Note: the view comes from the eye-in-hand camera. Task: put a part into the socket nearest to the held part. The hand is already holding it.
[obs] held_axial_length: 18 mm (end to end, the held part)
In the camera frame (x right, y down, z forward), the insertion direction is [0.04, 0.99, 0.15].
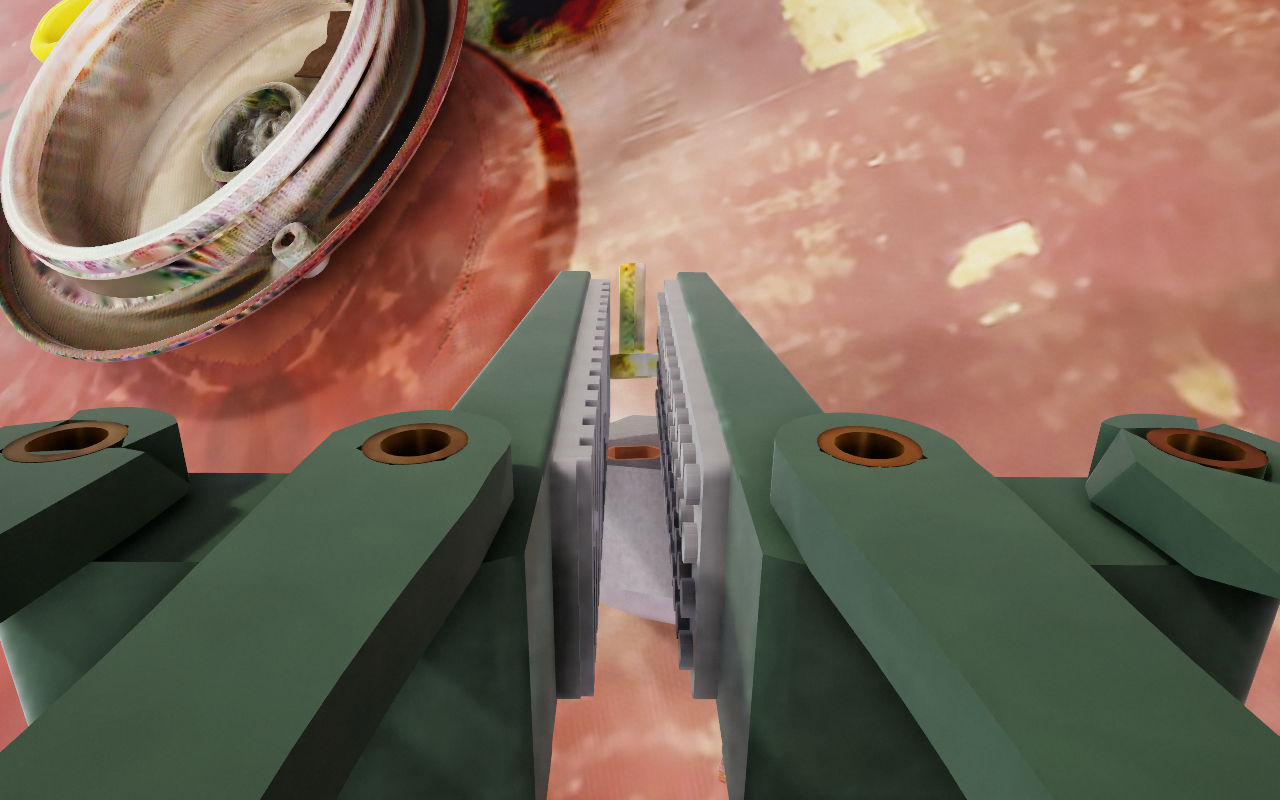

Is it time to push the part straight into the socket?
Not yet. Swing the part's tail end 7 deg nearer to the camera, pivoting on its leading end. Shift the part 0.6 mm nearer to the camera. Then guide it straight in.
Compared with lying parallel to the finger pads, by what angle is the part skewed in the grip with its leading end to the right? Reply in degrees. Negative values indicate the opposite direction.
+3
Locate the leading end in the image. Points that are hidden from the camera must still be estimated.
(632, 378)
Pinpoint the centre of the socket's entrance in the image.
(632, 452)
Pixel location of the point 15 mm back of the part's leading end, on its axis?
(628, 281)
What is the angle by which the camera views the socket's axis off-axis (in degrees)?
78 deg
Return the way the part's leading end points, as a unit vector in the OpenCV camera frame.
[0.04, 1.00, 0.03]
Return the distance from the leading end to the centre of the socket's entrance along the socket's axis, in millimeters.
11.5 mm
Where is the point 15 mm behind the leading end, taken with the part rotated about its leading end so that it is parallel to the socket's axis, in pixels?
(628, 281)
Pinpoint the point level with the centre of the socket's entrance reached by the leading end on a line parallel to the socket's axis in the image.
(634, 451)
